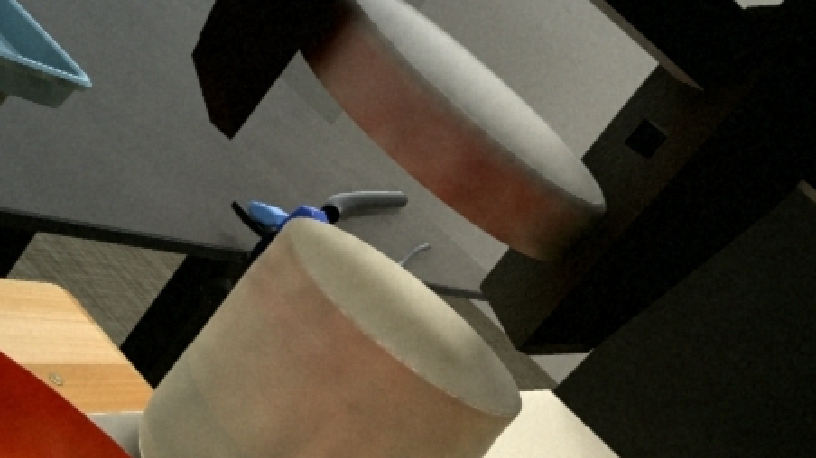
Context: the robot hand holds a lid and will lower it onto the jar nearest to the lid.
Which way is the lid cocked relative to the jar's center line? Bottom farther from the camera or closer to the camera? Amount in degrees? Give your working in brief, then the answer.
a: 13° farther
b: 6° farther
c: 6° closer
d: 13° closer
If it were straight, the lid would be seen about 84° from end-on
It's seen about 78° from end-on
Its upper end leans 84 - 78 = 6° closer to the camera, so its bottom points farther from the camera
=> b
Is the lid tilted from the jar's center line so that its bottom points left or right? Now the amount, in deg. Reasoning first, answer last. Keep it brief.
Bottom at (433, 140)
10 mm back along its center line: (485, 80)
If it were straight, that would be at (483, 77)
The difference has a component of 3.4 px right
At about 7.98 px/mm, that's 3.4 / 7.98 = 0.4 mm
Its upper end leans asin(0.4 / 10) = 2° that way, so its bottom points left
=> 2° left
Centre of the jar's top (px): (408, 311)
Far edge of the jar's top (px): (424, 283)
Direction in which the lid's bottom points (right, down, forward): [-0.63, 0.69, 0.36]
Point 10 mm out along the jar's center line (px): (456, 253)
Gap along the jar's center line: 19.0 mm
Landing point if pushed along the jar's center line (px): (344, 253)
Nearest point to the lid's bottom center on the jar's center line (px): (501, 199)
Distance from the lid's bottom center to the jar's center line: 11.8 mm
